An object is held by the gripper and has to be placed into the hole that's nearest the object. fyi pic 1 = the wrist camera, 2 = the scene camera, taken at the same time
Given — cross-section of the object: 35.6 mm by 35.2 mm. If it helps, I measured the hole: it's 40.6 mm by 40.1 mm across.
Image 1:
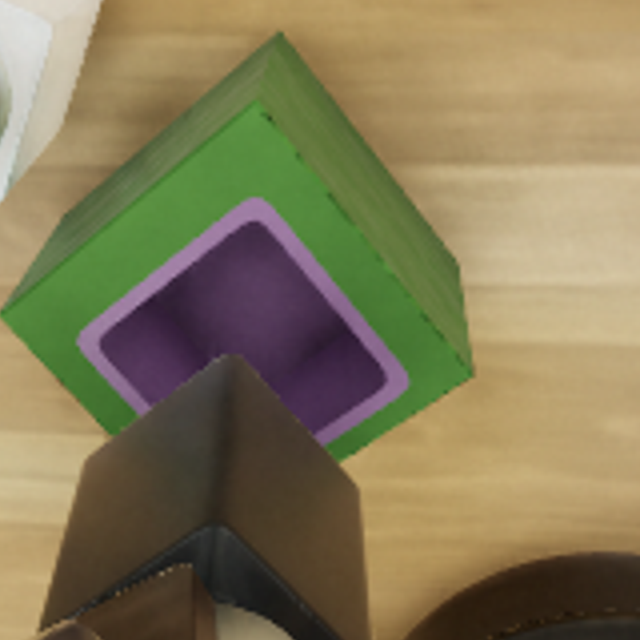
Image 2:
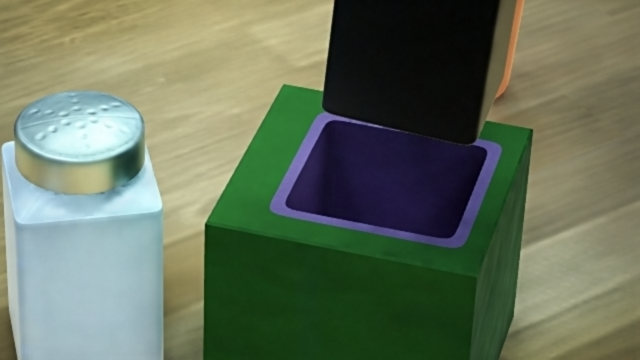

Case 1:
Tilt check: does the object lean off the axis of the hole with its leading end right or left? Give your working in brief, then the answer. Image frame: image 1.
Leading end at (221, 475)
30 mm back along its center line: (212, 580)
If it were straight, that would be at (199, 575)
The difference has a component of 13.2 px right
At about 6.62 px/mm, that's 13.2 / 6.62 = 2.0 mm
Its rear end leans asin(2.0 / 30) = 4° that way, so its leading end points left
=> left
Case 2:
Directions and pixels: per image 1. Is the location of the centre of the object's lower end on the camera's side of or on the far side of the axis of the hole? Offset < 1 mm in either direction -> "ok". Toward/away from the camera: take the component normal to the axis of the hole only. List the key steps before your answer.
Image 1: leading end at (221, 475), hole at (241, 361)
Image 2: leading end at (413, 95), hole at (388, 177)
Let g be the gap along the axis, d the offset away from image 1's camera, and s the offset to the right in image 1
s ≈ 0.9 mm
In image 1 it looks 19.5 mm out along the axis: 0.43 g + 0.9 d = 19.5
In image 2 it looks 18.9 mm out along the axis: 0.83 g - 0.5 d + 0.25 s = 18.9
Solving: g = 27.6 mm, d = 8.5 mm
=> far side
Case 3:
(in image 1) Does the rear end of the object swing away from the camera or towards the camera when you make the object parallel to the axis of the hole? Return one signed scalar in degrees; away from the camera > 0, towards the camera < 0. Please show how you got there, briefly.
Leading end at (221, 475)
30 mm back along its center line: (212, 580)
If it were straight, that would be at (199, 575)
The difference has a component of 2.0 px away from the camera
At about 5.42 px/mm, that's 2.0 / 5.42 = 0.4 mm
Its rear end leans asin(0.4 / 30) = 1° that way, so its leading end points towards the camera
=> -1
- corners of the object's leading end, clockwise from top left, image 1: (76, 460), (233, 342), (367, 490), (210, 592)
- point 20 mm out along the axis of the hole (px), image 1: (230, 411)
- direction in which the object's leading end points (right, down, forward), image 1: [0.07, -0.54, 0.84]
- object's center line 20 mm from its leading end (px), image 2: (425, 18)
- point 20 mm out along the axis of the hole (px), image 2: (392, 105)
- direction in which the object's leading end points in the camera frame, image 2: [-0.10, 0.83, 0.55]
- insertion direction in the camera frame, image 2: [-0.04, 0.82, 0.57]
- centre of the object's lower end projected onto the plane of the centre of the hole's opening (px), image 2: (406, 195)
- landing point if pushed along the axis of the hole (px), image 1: (237, 402)
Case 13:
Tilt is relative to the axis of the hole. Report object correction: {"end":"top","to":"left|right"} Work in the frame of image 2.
{"end":"top","to":"left"}
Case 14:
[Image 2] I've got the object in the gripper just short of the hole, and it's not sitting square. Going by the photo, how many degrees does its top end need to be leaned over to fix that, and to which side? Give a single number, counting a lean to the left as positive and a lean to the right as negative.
4°
